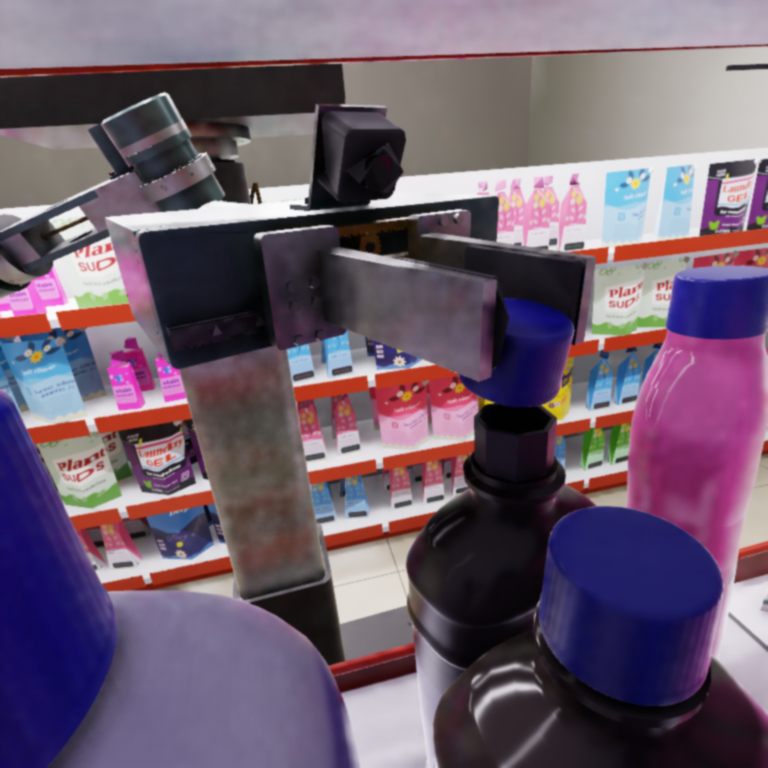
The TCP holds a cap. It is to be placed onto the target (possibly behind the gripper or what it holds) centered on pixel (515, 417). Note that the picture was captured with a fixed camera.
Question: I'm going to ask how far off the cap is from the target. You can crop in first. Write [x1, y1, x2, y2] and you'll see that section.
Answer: [380, 280, 580, 480]
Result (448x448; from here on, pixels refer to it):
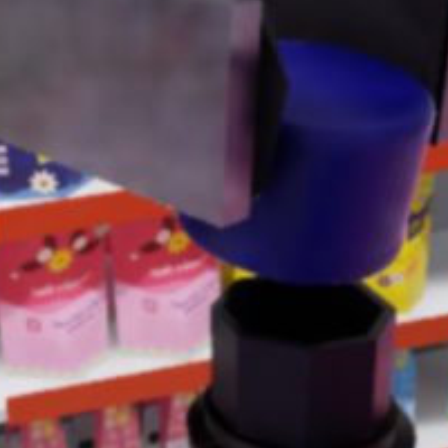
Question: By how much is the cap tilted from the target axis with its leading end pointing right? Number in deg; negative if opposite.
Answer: -10
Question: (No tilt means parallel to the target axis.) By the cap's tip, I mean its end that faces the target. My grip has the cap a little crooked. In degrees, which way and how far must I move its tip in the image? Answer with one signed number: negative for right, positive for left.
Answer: -10°
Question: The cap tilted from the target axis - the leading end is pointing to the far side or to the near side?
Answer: Far side
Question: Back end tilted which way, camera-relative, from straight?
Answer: Toward the camera.
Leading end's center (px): x=285, y=219
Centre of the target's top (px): x=302, y=307
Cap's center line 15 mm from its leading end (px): x=310, y=113
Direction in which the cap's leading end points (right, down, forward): [-0.05, 0.83, 0.55]
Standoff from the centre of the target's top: 11.5 mm
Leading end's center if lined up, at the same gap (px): x=305, y=225
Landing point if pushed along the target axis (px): x=283, y=300
